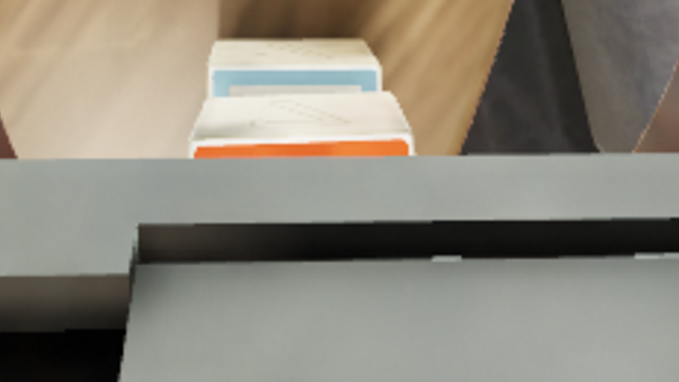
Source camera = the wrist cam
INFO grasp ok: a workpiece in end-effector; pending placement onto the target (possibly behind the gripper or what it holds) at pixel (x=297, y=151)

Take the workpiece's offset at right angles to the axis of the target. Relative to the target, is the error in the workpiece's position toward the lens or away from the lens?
Away from the lens

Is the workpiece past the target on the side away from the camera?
Yes

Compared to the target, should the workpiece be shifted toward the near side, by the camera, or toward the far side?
Toward the near side, 2.0 mm.
